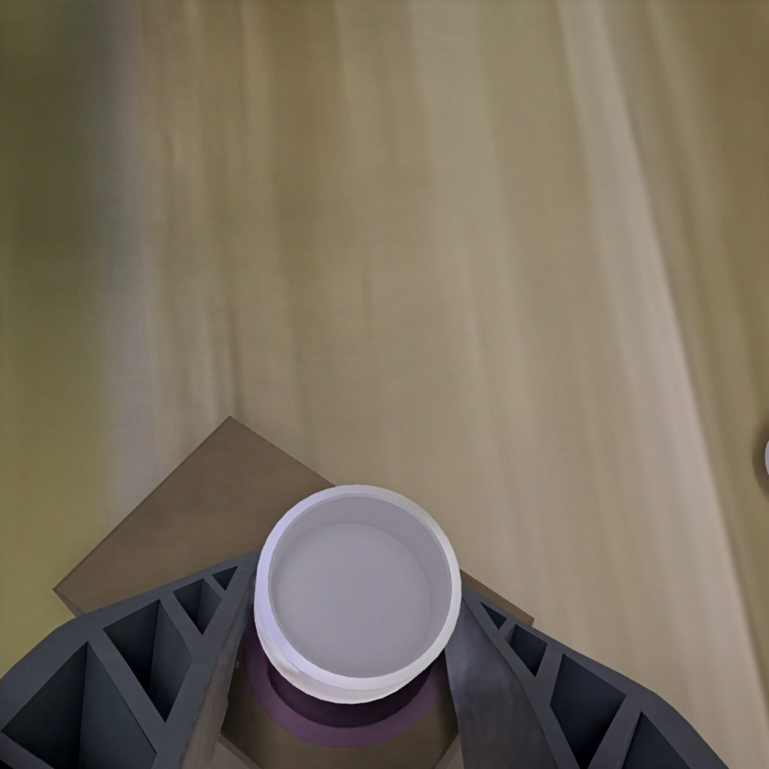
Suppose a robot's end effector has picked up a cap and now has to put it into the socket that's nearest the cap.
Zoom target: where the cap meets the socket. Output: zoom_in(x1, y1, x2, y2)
zoom_in(180, 389, 560, 769)
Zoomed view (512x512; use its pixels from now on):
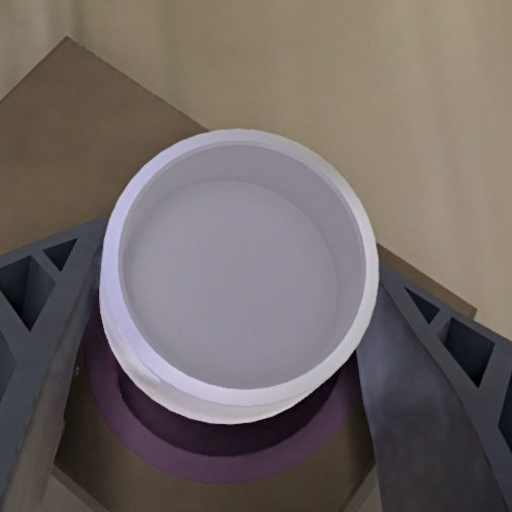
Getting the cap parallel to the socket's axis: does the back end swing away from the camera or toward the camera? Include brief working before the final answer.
Leading end at (226, 291)
10 mm back along its center line: (238, 269)
If it were straight, that would be at (221, 254)
The difference has a component of 16.3 px toward the camera
At about 9.28 px/mm, that's 16.3 / 9.28 = 1.8 mm
Its back end leans asin(1.8 / 10) = 10° that way, so its leading end points away from the camera
=> Away
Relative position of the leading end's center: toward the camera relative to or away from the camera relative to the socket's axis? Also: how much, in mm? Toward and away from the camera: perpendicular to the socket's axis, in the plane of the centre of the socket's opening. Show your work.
Leading end at (226, 291), socket at (226, 332)
Gap along the axis ≈ 20.6 mm
Pushed straight in, it lands at (235, 355)
Its miss has a component of 23.8 px toward the camera
Scale that way ≈ 7.92 px/mm
Offset = 23.8 / 7.92 = 3.0 mm
=> Toward, 3.0 mm
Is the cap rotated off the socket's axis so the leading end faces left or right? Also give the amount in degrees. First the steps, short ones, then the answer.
Leading end at (226, 291)
10 mm back along its center line: (238, 269)
If it were straight, that would be at (221, 254)
The difference has a component of 14.6 px right
At about 9.87 px/mm, that's 14.6 / 9.87 = 1.5 mm
Its back end leans asin(1.5 / 10) = 9° that way, so its leading end points left
=> Left, 9°
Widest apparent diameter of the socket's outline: 240 px
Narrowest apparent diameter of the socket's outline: 231 px
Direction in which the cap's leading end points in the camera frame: [-0.16, 0.46, 0.88]
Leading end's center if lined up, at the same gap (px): (216, 266)
